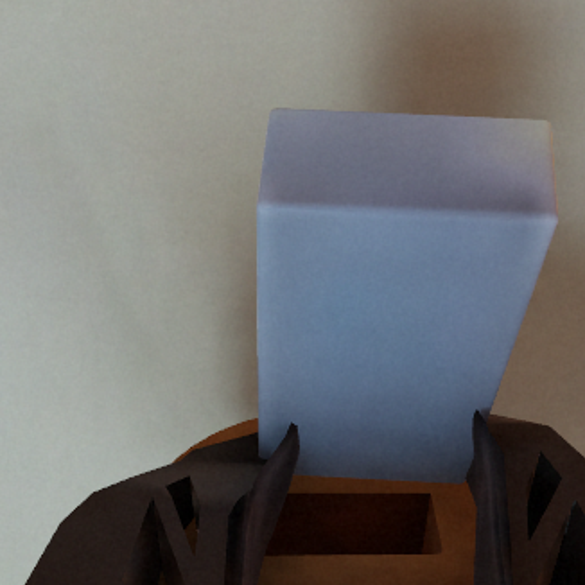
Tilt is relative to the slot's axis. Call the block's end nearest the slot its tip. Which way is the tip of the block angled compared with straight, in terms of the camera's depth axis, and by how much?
Away from the camera, 23°
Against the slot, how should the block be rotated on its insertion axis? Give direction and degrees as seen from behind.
Anticlockwise 6°
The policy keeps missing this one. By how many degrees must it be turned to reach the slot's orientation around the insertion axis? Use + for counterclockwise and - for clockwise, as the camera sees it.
6°
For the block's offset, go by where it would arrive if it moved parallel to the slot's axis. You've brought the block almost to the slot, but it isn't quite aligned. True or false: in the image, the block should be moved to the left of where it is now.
True
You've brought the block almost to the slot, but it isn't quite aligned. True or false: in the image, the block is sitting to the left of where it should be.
False
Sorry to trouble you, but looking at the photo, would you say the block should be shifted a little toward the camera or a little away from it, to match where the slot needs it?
toward
